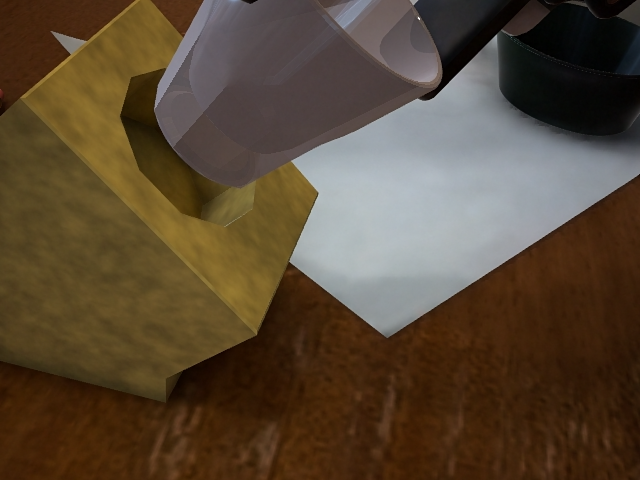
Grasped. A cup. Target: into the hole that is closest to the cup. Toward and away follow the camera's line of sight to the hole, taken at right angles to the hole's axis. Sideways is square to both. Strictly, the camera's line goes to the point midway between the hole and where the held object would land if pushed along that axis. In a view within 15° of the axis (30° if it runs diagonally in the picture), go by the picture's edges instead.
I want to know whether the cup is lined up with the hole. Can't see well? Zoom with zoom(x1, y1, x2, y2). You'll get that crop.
zoom(20, 0, 380, 360)
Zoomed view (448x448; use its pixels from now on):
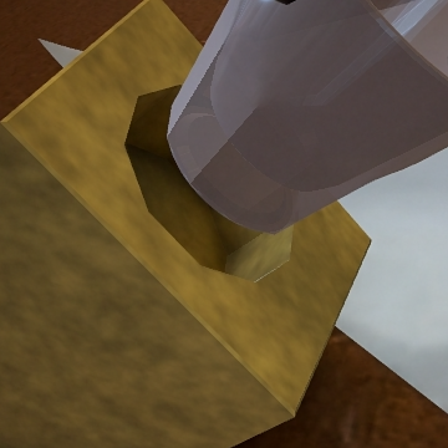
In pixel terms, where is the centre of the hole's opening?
[216, 181]
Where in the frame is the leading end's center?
[233, 168]
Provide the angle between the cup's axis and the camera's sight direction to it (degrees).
59°
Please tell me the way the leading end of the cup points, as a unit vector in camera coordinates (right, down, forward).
[-0.68, 0.53, 0.50]
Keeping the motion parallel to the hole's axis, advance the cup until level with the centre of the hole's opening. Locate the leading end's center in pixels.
[216, 180]
